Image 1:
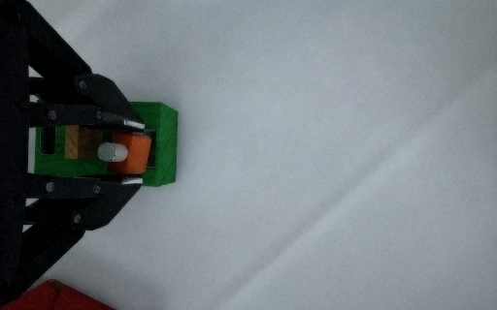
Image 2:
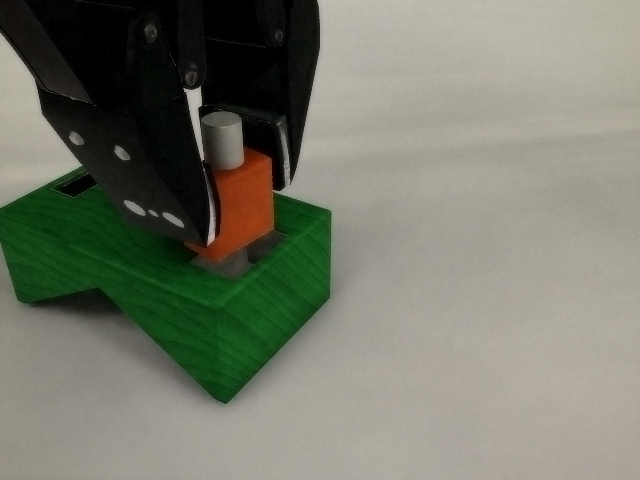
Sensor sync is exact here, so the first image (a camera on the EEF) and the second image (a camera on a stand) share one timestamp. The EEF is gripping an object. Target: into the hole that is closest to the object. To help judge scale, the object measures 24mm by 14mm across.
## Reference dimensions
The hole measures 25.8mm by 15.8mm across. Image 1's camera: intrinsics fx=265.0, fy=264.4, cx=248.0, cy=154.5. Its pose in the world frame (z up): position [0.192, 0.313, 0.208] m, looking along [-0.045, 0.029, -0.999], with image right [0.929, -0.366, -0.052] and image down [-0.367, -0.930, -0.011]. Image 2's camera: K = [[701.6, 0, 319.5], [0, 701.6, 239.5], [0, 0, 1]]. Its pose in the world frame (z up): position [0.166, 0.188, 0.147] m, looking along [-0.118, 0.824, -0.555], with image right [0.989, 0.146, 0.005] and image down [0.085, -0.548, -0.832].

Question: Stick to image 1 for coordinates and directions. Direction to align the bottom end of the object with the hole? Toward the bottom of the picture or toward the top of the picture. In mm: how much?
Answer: Up, 4 mm

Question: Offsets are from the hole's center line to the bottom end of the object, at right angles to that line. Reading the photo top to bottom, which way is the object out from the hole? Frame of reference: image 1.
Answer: Toward the bottom

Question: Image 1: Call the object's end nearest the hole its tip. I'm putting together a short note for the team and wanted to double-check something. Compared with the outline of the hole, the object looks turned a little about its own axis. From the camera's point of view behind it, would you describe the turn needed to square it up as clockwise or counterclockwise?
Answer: Counterclockwise

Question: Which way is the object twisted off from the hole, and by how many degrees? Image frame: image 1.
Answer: Clockwise, 10°

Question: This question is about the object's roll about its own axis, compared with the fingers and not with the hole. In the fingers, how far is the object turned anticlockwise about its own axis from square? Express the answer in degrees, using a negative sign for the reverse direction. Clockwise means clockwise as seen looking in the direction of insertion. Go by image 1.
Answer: -10

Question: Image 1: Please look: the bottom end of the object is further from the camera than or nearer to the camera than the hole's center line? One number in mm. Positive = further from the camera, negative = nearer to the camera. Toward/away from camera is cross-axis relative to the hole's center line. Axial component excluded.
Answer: 0

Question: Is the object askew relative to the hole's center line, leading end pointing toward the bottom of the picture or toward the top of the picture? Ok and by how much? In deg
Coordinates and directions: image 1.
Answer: 0°
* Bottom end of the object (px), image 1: [139, 153]
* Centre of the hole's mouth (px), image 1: [142, 148]
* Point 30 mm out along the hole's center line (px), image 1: [118, 146]
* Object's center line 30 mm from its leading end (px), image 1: [113, 152]
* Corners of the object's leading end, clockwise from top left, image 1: [133, 134], [152, 138], [145, 172], [126, 168]
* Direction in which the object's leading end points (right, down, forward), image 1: [0.06, 0.01, 1.00]
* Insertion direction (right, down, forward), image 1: [0.05, 0.01, 1.00]
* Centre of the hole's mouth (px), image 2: [240, 246]
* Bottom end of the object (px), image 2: [230, 239]
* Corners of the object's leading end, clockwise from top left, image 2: [183, 248], [244, 215], [276, 231], [215, 267]
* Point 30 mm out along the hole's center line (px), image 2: [233, 150]
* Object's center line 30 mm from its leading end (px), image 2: [222, 140]
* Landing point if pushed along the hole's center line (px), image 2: [231, 252]
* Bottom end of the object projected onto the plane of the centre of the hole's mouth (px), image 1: [142, 153]

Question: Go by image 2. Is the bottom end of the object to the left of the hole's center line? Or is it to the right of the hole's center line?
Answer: Left
